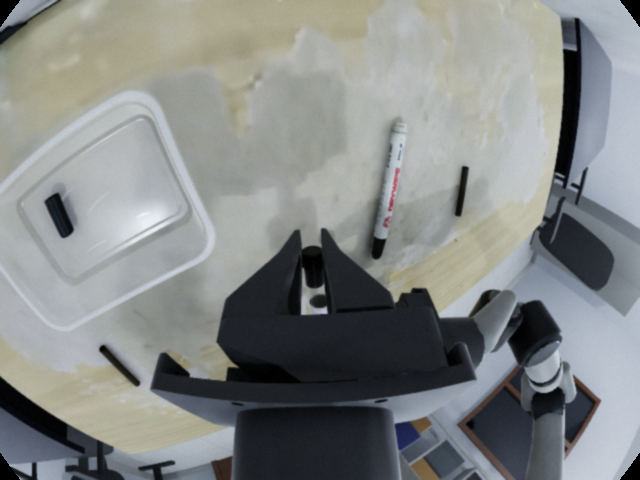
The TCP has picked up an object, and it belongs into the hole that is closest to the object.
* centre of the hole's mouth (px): [320, 300]
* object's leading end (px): [314, 283]
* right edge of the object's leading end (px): [324, 282]
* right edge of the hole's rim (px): [329, 299]
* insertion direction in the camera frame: [0.07, 0.84, 0.54]
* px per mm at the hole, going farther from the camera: 1.1
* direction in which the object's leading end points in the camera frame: [0.07, 0.88, 0.46]
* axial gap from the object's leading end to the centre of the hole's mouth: 16.4 mm
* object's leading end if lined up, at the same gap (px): [318, 282]
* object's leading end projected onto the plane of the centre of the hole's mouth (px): [316, 301]
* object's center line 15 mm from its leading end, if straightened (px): [312, 264]
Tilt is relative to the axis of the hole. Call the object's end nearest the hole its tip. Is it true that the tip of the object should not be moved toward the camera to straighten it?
Yes
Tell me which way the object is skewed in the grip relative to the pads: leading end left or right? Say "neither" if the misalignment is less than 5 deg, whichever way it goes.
neither
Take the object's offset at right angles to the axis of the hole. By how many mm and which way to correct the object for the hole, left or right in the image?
2.1 mm right
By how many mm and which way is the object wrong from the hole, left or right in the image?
2.1 mm left
